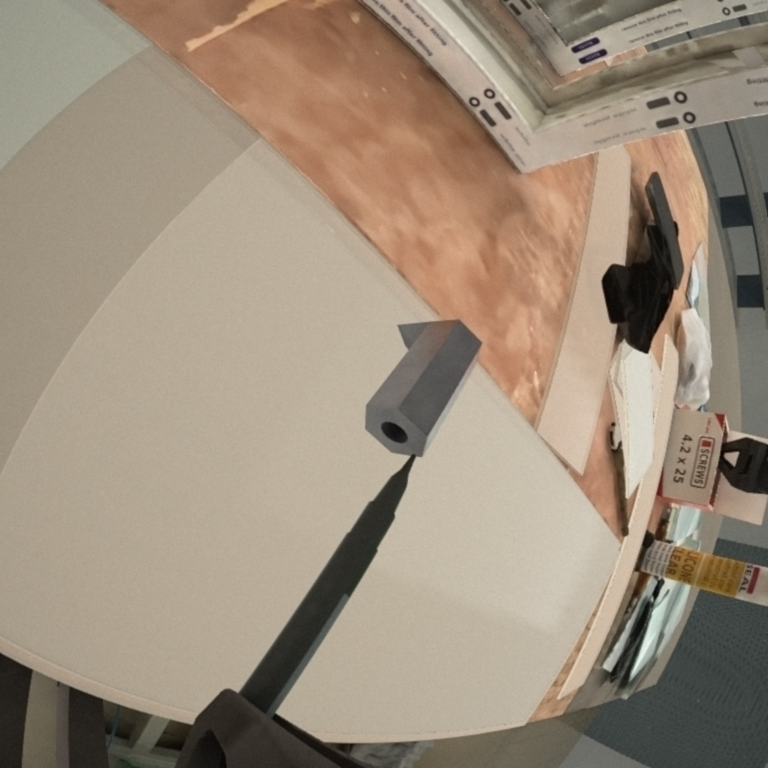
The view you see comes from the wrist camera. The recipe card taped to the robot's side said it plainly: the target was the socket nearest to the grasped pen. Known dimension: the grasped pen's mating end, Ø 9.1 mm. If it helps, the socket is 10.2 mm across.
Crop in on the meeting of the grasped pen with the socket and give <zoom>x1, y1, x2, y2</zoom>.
<zoom>310, 380, 490, 560</zoom>
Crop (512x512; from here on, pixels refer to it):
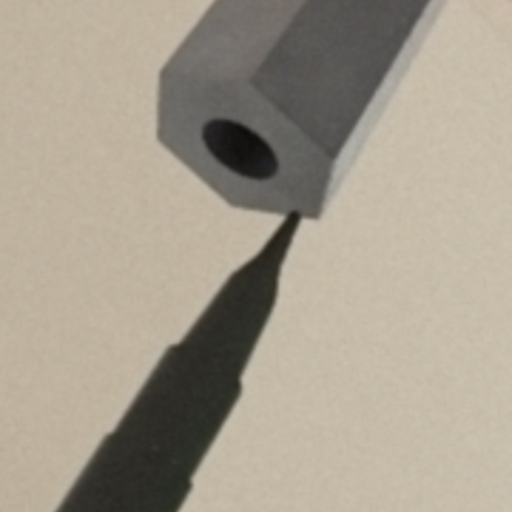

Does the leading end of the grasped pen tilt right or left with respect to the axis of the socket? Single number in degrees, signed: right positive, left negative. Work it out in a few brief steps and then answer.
Leading end at [299, 209]
30 mm back along its center line: [168, 426]
If it were straight, that would be at [161, 427]
The difference has a component of 5.4 px right
At about 10.08 px/mm, that's 5.4 / 10.08 = 0.5 mm
Its tail end leans asin(0.5 / 30) = 1° that way, so its leading end points left
=> -1

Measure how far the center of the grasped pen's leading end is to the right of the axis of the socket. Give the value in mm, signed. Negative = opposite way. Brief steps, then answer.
Leading end at [299, 209], socket at [239, 150]
Gap along the axis ≈ 4.4 mm
Pushed straight in, it lands at [316, 181]
Its miss has a component of 81.5 px right
Scale that way ≈ 8.66 px/mm
Offset = 81.5 / 8.66 = 9.4 mm
=> +9.4

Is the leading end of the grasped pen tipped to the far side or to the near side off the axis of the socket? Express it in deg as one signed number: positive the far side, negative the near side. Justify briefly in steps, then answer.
If it were straight, the grasped pen would be seen about 59° from end-on
It's seen about 57° from end-on
Its tail end leans 59 - 57 = 2° to the near side, so its leading end points to the far side
=> +2

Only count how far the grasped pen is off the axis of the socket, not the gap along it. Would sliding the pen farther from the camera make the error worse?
No

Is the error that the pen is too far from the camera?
No
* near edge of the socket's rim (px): [251, 129]
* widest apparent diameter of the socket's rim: 88 px
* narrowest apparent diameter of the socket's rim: 46 px
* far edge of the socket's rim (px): [228, 169]
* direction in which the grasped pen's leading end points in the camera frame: [0.47, -0.62, 0.63]
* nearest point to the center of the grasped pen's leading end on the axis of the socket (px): [221, 177]
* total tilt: 3°
